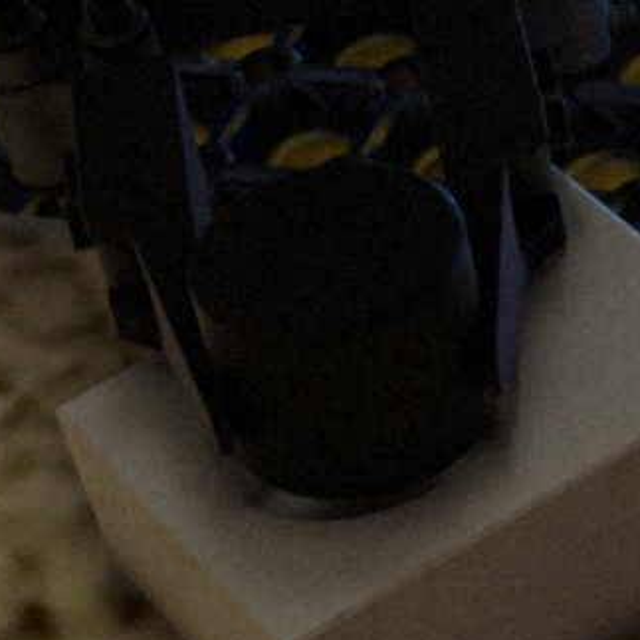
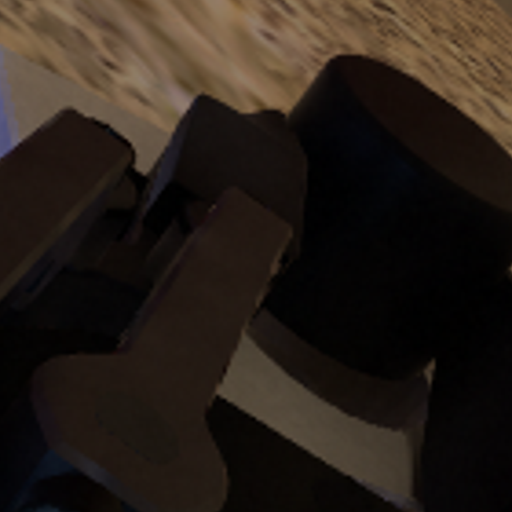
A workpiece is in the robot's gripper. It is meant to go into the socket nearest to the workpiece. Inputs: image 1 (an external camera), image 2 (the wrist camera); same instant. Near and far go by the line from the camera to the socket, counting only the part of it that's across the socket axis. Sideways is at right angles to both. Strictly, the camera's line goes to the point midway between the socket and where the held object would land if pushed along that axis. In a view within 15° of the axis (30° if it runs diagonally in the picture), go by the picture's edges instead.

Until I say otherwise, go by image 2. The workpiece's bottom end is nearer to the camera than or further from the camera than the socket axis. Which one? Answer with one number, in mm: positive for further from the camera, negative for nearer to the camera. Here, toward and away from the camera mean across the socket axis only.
1.8

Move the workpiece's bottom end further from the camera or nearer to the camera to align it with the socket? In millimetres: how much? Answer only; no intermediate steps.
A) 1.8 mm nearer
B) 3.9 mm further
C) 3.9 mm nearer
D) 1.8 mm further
A

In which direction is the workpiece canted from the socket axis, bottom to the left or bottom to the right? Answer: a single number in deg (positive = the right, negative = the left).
4

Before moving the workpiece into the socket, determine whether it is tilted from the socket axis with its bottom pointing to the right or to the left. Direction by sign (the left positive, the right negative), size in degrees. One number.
-4

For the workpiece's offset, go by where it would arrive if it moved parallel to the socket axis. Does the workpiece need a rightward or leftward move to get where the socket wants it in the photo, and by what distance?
Rightward, 1.6 mm

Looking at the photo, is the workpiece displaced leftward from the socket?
Yes
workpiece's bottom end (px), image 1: (364, 408)
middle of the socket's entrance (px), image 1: (357, 414)
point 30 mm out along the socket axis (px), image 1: (290, 209)
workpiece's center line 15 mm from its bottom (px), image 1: (339, 305)
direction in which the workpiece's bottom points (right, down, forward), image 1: [0.17, 0.74, 0.65]
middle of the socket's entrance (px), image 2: (316, 315)
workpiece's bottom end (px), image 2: (322, 288)
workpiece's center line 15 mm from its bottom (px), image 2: (396, 193)
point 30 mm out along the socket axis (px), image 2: (484, 130)
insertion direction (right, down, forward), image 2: [-0.61, 0.70, 0.36]
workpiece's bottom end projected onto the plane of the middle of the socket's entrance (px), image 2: (309, 301)
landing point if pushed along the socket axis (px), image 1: (369, 423)
